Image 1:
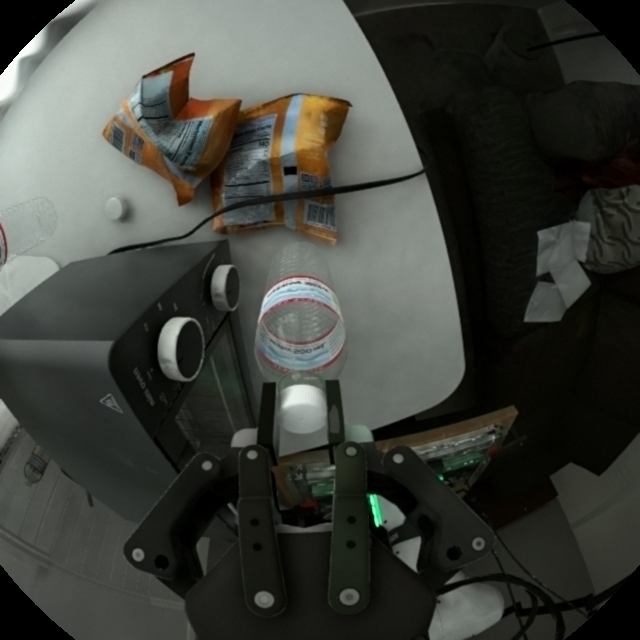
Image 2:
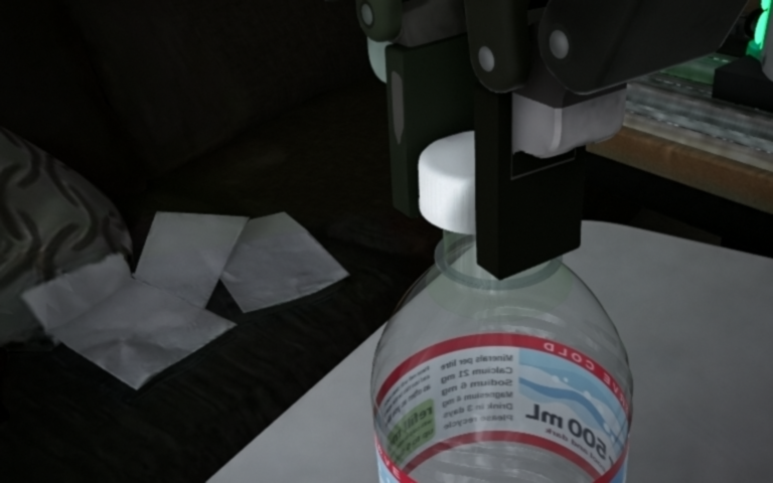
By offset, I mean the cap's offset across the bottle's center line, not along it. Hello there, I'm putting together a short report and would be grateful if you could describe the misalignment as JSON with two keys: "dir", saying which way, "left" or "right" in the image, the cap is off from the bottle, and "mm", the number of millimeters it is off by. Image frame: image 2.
{"dir": "left", "mm": 2.8}
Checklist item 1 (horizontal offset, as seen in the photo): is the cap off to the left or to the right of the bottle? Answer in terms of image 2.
Left
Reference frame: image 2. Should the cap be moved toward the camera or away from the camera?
away from the camera
